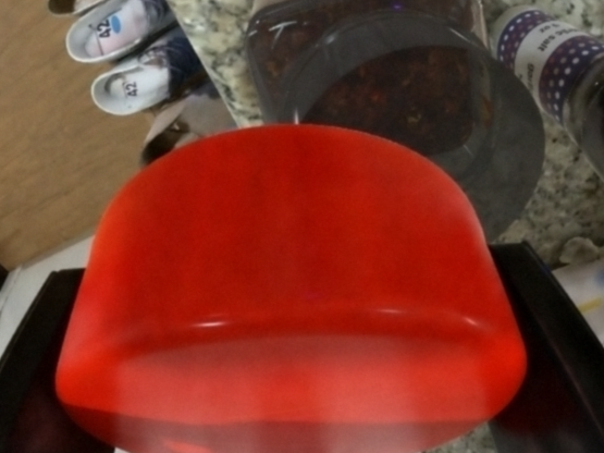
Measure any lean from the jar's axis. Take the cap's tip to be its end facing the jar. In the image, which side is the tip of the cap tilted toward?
Right
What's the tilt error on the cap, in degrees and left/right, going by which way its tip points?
2° right
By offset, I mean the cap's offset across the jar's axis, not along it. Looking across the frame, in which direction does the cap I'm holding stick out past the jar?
To the left.
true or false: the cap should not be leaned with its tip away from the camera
false
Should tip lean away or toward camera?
away
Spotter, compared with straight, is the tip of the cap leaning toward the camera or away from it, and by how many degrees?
Toward the camera, 5°
